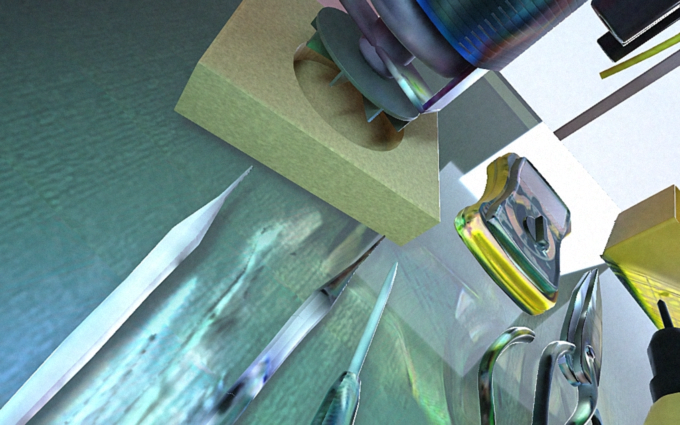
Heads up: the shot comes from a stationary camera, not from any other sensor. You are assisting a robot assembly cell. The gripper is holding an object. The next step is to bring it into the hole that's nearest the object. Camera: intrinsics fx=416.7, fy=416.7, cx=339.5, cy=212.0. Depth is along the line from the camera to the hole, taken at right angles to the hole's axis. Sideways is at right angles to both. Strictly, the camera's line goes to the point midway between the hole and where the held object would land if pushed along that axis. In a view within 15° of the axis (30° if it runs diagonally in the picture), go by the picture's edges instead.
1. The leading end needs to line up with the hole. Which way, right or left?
Right
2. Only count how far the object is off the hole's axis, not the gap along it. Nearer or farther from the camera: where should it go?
nearer
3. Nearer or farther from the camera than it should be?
farther
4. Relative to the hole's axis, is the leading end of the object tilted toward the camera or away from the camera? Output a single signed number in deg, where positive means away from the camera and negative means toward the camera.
-6
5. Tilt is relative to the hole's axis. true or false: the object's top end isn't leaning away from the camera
false
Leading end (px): (359, 76)
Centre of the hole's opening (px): (352, 94)
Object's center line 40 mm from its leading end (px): (422, 12)
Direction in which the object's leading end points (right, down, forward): [-0.65, 0.50, 0.57]
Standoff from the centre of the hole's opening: 6.5 mm
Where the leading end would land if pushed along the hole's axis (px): (351, 85)
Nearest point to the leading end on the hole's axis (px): (361, 85)
